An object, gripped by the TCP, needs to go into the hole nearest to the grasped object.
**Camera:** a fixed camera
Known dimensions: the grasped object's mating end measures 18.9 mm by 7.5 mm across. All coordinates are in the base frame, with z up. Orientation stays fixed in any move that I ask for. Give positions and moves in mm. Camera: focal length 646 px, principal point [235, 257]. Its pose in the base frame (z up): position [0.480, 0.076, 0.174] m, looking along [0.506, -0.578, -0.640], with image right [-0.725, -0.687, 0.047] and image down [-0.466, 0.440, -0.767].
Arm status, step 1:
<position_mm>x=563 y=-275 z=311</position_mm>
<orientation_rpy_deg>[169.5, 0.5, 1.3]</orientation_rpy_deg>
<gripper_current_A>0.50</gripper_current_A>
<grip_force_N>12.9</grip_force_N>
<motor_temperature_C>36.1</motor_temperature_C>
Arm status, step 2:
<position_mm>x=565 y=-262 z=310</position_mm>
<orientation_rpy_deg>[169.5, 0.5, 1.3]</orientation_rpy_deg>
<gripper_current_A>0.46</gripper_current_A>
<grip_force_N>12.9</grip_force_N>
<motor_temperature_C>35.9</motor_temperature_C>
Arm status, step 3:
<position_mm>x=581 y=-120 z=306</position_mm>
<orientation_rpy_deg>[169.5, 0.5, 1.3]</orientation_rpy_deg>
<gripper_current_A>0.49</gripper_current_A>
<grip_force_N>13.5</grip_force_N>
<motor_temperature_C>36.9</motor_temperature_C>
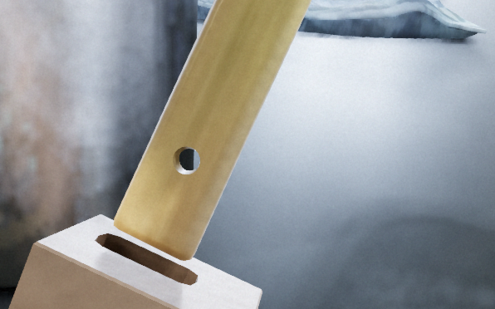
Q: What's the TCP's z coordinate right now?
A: 306 mm
